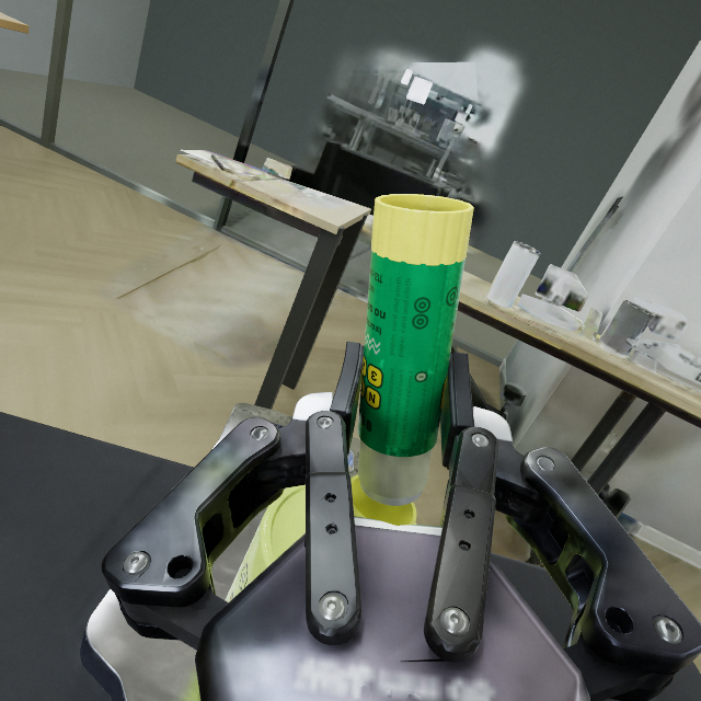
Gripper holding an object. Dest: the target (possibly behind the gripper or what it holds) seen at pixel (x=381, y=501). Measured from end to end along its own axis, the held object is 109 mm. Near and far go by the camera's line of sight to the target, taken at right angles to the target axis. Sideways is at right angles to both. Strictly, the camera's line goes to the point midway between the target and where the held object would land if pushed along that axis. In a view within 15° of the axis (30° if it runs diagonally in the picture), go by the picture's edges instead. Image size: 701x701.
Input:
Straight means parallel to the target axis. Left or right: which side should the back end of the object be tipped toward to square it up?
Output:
Right
